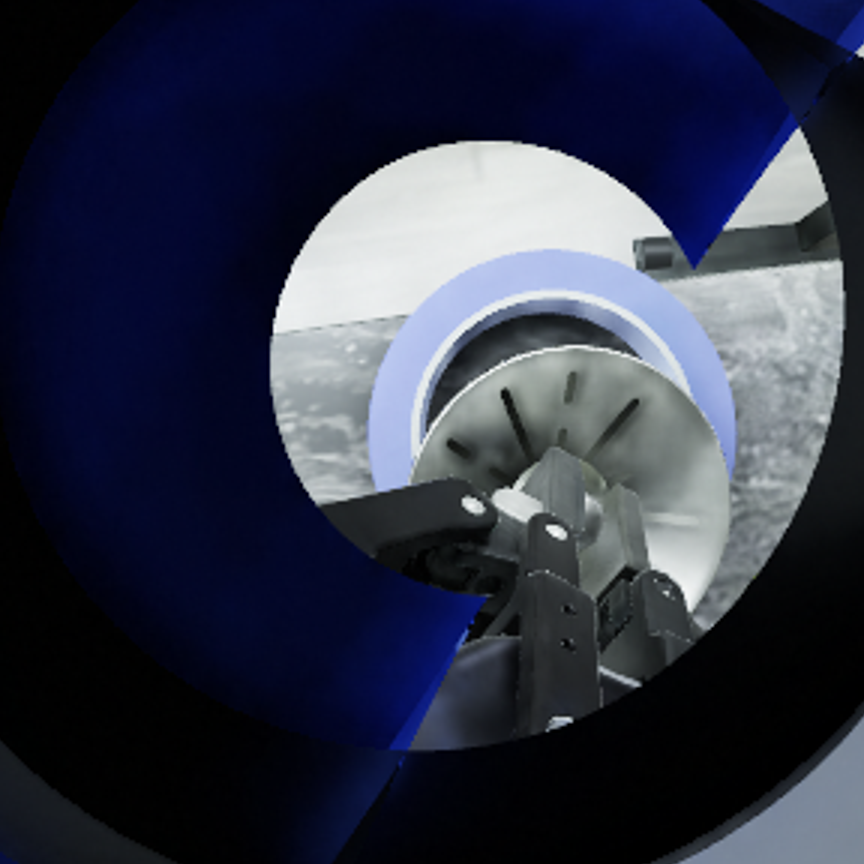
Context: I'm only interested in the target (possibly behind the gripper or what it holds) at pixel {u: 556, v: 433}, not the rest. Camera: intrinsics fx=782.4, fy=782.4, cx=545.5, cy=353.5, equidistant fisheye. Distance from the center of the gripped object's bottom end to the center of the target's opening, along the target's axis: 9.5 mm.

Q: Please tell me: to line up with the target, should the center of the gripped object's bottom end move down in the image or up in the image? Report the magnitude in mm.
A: 20 mm up
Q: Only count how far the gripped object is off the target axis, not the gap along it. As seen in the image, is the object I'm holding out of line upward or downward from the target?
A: downward
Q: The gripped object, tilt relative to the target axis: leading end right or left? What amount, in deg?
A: Hard to tell from this view: probably between 28 degrees left and 7 degrees right. I'd look again from closer, or from another side.
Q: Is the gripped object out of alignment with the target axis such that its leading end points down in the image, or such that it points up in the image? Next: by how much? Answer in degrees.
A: Unclear from this view: somewhere between 32 degrees up and 3 degrees down. I'd look again from closer, or from another side.
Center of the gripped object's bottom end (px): (559, 507)
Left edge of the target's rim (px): (417, 432)
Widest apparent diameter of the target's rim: 273 px
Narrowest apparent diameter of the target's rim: 268 px
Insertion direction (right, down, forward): [-0.09, 0.11, 0.99]
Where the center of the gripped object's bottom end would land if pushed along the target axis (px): (555, 504)
